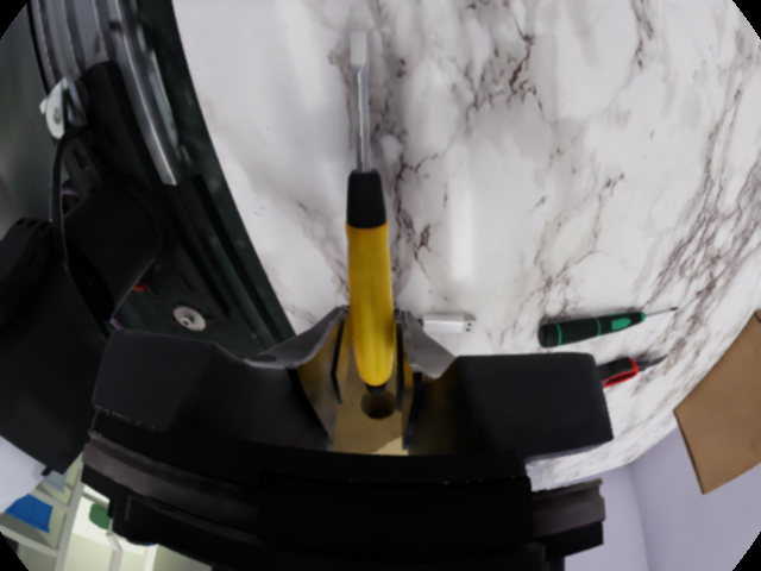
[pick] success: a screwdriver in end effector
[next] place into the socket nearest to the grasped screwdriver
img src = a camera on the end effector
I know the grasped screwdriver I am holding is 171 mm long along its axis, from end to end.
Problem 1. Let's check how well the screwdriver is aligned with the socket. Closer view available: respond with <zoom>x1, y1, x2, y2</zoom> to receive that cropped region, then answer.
<zoom>300, 300, 470, 470</zoom>
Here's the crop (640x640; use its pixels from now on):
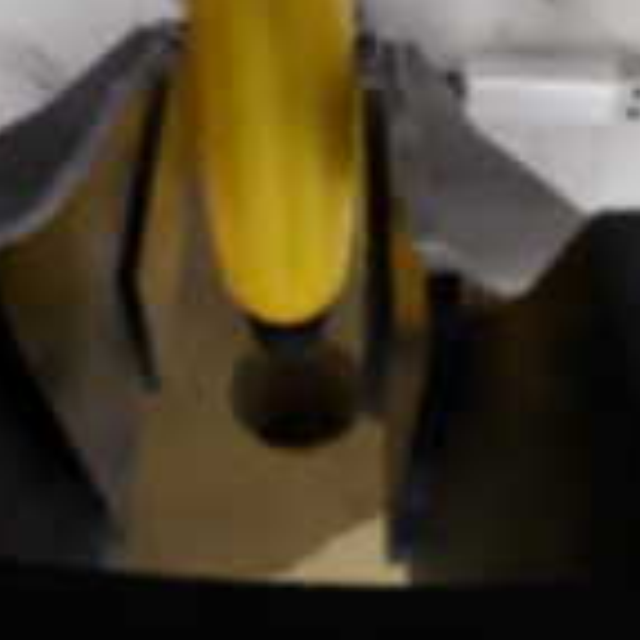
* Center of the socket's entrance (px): (297, 388)
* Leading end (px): (288, 337)
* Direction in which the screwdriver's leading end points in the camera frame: [0.03, 0.82, 0.57]
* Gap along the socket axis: 17.0 mm
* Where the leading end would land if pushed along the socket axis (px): (295, 387)
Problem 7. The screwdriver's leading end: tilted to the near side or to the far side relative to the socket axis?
Near side
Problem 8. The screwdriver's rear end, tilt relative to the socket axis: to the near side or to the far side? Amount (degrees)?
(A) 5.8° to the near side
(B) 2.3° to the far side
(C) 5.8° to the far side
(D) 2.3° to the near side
C
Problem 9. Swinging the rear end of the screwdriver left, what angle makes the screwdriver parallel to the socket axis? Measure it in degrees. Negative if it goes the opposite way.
2.4
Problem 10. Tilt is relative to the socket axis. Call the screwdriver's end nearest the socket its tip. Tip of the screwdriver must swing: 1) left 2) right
2
